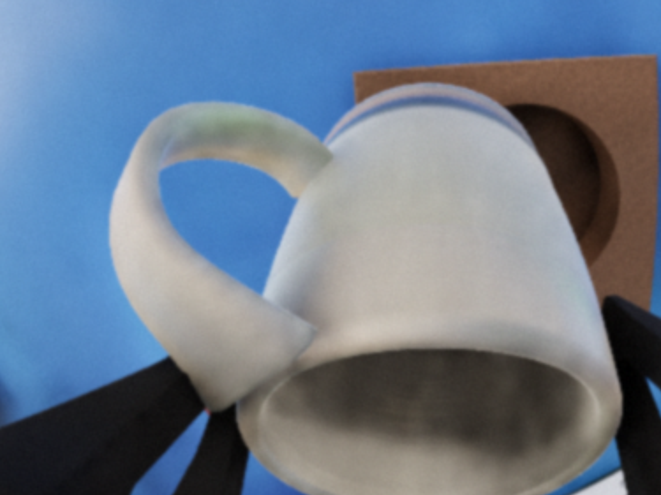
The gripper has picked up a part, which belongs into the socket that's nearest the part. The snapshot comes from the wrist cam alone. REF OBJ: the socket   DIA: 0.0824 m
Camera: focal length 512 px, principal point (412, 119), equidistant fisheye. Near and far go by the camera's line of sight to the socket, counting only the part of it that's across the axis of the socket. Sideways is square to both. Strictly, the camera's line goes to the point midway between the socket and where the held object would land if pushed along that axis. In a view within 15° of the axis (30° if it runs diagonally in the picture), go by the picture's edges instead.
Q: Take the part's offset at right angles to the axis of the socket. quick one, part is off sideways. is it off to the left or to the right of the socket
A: to the left
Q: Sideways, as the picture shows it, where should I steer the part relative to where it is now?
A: Further right
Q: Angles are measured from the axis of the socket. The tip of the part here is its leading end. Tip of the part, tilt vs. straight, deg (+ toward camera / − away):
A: 14°
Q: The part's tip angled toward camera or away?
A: toward
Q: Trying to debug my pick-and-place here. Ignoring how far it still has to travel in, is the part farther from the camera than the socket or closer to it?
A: Closer
